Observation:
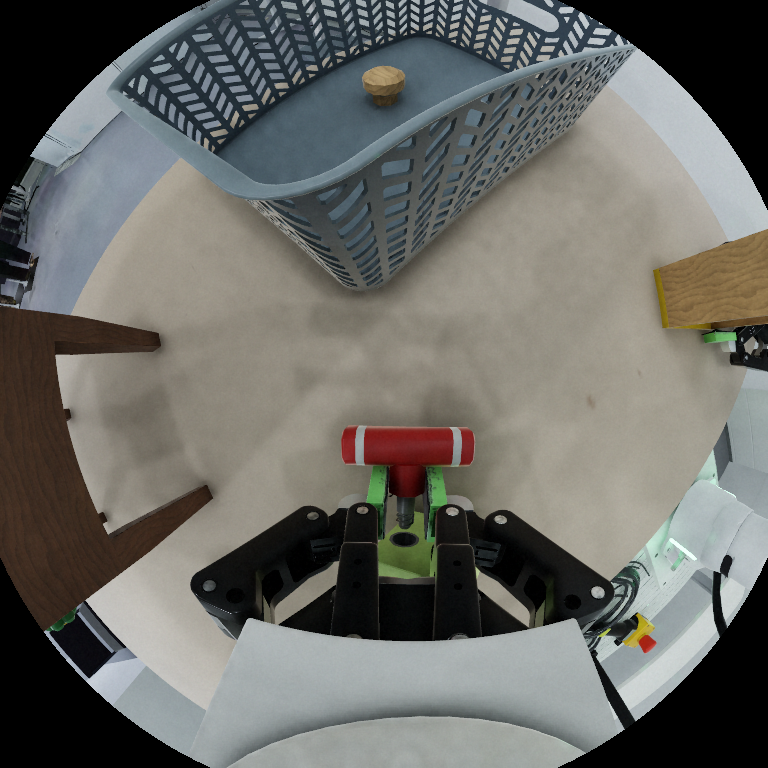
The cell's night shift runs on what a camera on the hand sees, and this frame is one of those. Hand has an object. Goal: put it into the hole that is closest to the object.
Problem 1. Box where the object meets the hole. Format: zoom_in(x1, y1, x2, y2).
zoom_in(350, 470, 460, 580)
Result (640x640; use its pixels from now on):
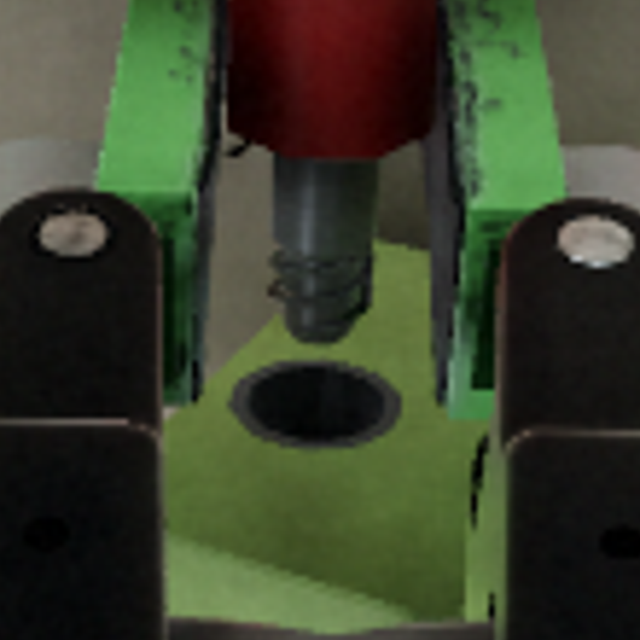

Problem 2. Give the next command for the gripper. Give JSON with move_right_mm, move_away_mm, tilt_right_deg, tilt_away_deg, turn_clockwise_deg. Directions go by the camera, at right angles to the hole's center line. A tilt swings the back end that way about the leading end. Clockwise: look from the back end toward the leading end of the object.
{"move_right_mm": 0.1, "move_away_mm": 1.8, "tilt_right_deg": 1, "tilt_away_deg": 0, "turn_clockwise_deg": 0}
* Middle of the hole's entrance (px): (316, 402)
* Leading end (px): (318, 334)
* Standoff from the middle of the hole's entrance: 9 mm
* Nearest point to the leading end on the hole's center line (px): (320, 324)
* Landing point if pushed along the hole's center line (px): (313, 412)
